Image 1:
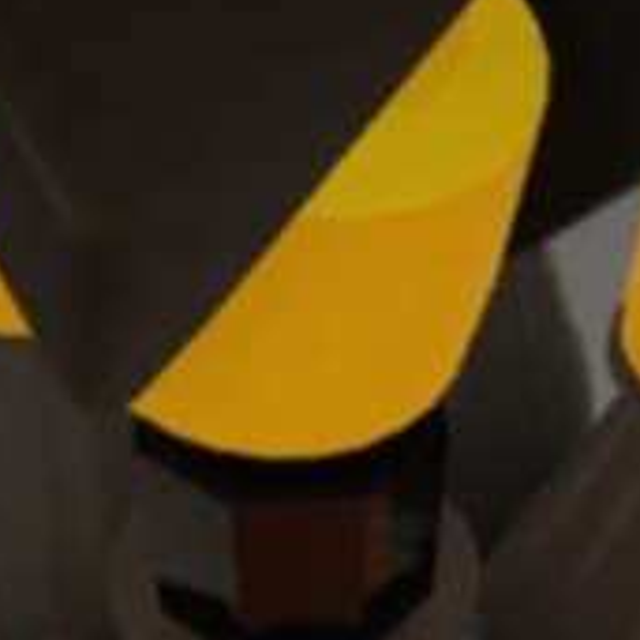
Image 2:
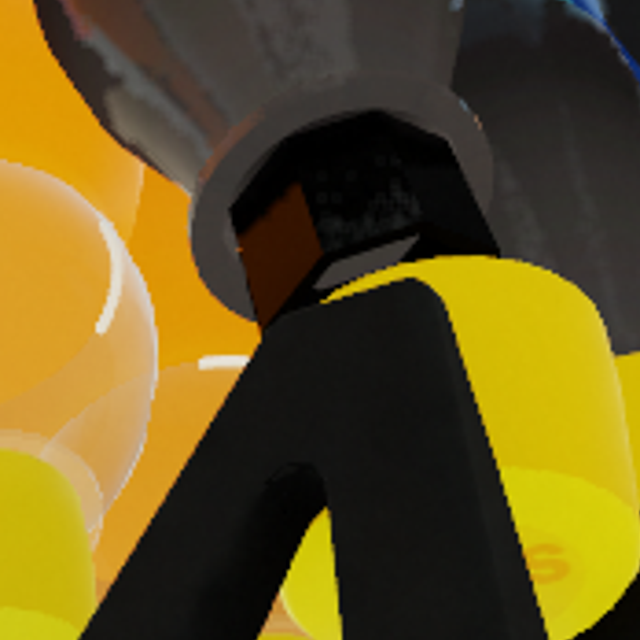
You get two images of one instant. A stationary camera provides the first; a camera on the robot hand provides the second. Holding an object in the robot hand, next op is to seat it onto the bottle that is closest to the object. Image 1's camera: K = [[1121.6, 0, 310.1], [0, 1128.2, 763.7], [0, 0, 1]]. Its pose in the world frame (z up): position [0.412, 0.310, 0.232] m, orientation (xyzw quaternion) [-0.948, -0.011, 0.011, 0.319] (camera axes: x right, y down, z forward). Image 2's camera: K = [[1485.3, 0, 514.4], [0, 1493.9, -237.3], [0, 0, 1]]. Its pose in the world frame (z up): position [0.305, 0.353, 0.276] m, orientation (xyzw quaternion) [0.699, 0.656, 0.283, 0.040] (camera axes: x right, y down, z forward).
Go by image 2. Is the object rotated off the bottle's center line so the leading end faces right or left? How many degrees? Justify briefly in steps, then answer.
Leading end at (445, 361)
10 mm back along its center line: (455, 474)
If it were straight, that would be at (483, 457)
The difference has a component of 32.2 px left
At about 12.91 px/mm, that's 32.2 / 12.91 = 2.5 mm
Its tail end leans asin(2.5 / 10) = 14° that way, so its leading end points right
So: Right, 14 degrees

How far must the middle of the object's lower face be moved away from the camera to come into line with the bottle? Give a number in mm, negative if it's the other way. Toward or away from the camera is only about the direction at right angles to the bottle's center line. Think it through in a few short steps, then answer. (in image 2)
Image 2: leading end at (445, 361), bottle at (389, 325)
Image 1: leading end at (268, 292), bottle at (287, 401)
Let g be the gap along the axis, d the offset away from image 2's camera, and s the offset to the right in image 2
s ≈ 3.3 mm
In image 2 it looks 4.5 mm out along the axis: 0.75 g + 0.66 d - 0.01 s = 4.5
In image 1 it looks -1.0 mm across the axis (right is positive): 0.98 d - 0.18 s = -1.0
Solving: g = 6.4 mm, d = -0.4 mm
So: 0.4

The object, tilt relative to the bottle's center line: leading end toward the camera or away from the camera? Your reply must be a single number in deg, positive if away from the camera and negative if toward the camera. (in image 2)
-5
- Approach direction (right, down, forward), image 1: [0.01, 0.60, 0.80]
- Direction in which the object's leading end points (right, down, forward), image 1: [-0.12, 0.40, 0.91]
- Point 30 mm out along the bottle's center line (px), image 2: (504, 639)
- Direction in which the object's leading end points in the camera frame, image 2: [-0.12, -0.57, 0.82]
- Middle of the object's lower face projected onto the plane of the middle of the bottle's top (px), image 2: (423, 306)
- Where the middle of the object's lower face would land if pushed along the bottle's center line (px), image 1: (272, 375)
